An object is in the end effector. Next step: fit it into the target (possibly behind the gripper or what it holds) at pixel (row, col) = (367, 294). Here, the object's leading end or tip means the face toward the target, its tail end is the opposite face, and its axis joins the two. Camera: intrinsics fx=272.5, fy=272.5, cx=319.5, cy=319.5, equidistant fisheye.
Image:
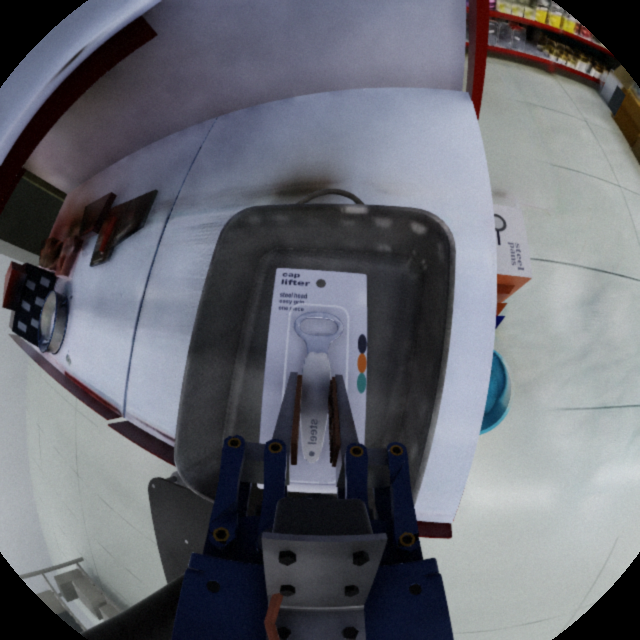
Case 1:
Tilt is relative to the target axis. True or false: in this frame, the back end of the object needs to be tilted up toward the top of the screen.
False

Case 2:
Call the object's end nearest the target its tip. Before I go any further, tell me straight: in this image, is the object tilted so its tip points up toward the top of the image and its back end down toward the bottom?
No

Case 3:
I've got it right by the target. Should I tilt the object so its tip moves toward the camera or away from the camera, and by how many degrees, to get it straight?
Tip toward the camera, 18.1°

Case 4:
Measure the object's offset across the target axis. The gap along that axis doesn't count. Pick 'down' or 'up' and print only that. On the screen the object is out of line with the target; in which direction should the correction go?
up

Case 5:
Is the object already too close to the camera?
Yes

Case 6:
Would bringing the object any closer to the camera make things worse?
Yes
